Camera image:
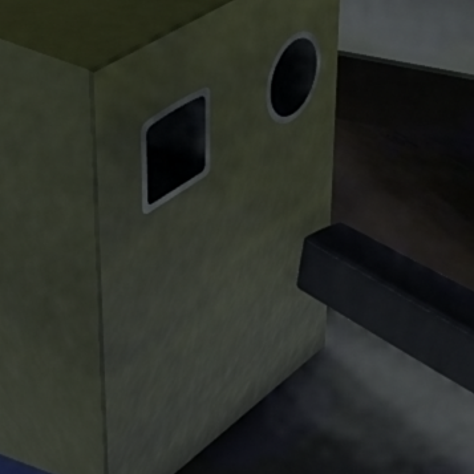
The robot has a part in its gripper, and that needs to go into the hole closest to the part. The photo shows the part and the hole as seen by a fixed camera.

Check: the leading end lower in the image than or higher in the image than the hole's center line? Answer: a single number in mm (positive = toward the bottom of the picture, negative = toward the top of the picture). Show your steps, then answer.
Leading end at (317, 253), hole at (176, 148)
Gap along the axis ≈ 24.3 mm
Pushed straight in, it lands at (179, 196)
Its miss has a component of 43.6 px toward the bottom of the picture
Scale that way ≈ 6.71 px/mm
Offset = 43.6 / 6.71 = 6.5 mm
So: 6.5
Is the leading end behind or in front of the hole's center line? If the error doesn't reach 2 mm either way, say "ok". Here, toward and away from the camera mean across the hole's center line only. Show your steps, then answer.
Leading end at (317, 253), hole at (176, 148)
Gap along the axis ≈ 24.3 mm
Pushed straight in, it lands at (179, 196)
Its miss has a component of 20.0 px away from the viewer
Scale that way ≈ 3.65 px/mm
Offset = 20.0 / 3.65 = 5.5 mm
So: Behind
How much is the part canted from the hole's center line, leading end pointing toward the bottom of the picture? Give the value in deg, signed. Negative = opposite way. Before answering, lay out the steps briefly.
Leading end at (317, 253)
10 mm back along its center line: (375, 285)
If it were straight, that would be at (380, 278)
The difference has a component of 7.4 px toward the bottom of the picture
At about 7.45 px/mm, that's 7.4 / 7.45 = 1.0 mm
Its tail end leans asin(1.0 / 10) = 6° that way, so its leading end points toward the top of the picture
So: -6
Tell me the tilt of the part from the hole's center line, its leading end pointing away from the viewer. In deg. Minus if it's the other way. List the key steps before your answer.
Leading end at (317, 253)
10 mm back along its center line: (375, 285)
If it were straight, that would be at (380, 278)
The difference has a component of 1.7 px toward the viewer
At about 3.12 px/mm, that's 1.7 / 3.12 = 0.5 mm
Its tail end leans asin(0.5 / 10) = 3° that way, so its leading end points away from the viewer
So: 3
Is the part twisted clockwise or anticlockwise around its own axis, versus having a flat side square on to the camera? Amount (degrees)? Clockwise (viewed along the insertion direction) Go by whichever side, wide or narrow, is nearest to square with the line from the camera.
Anticlockwise, 34°
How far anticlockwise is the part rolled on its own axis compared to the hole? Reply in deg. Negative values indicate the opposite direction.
-7
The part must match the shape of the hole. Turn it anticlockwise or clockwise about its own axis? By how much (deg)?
Anticlockwise, 7°
